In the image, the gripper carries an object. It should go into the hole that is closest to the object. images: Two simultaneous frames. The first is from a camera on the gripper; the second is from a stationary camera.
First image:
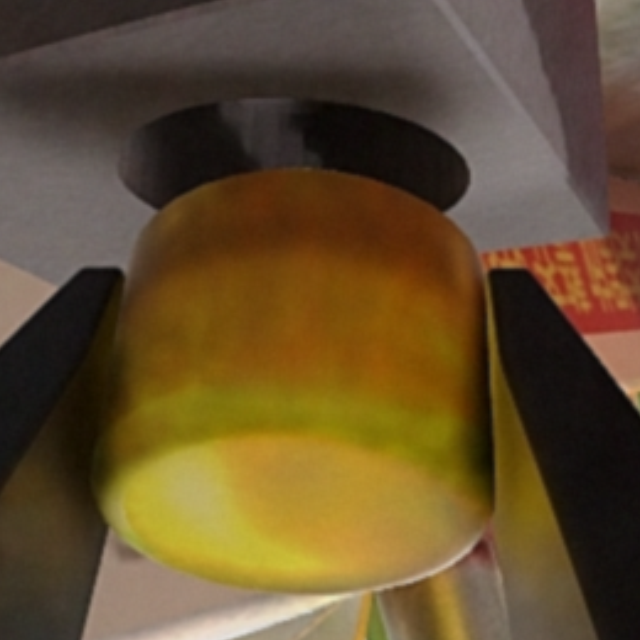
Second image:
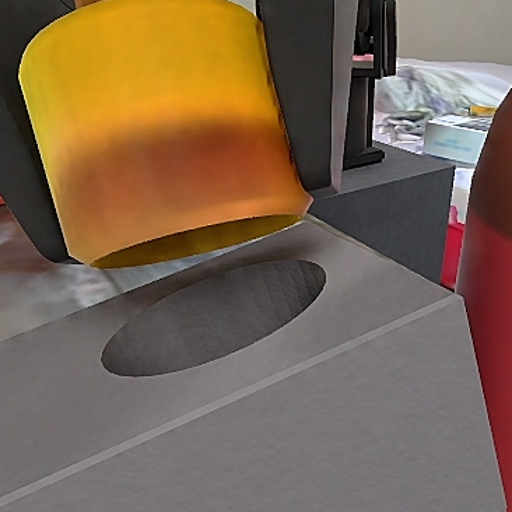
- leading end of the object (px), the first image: (307, 276)
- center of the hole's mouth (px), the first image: (292, 178)
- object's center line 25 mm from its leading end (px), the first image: (291, 509)
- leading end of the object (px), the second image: (200, 243)
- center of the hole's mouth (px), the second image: (215, 309)
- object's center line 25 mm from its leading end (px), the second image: (154, 68)
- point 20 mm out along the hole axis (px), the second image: (160, 180)
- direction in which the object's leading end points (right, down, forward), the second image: [0.25, 0.97, 0.06]
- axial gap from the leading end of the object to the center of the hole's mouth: 10.2 mm
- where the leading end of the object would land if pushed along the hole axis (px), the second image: (226, 305)
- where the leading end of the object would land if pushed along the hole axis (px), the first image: (311, 178)
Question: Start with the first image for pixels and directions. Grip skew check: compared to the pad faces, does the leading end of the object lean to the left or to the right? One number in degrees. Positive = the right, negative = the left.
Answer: 0
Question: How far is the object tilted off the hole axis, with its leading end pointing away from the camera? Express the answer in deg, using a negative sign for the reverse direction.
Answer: 20
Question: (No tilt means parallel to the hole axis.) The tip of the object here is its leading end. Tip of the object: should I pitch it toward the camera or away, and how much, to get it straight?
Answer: Toward, 20°
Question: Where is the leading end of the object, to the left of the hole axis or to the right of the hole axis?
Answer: right
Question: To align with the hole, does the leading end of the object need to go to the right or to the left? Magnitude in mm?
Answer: left, 1.9 mm
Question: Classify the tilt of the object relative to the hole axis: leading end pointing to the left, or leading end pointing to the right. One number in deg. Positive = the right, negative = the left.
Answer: 1
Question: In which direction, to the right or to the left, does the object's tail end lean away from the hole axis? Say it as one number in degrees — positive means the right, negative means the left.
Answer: -1
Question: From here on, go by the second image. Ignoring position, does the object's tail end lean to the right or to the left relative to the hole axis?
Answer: right
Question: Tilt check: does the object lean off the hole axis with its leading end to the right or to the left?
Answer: left
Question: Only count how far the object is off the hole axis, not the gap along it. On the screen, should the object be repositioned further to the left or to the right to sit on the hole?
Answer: It should be repositioned further to the left.
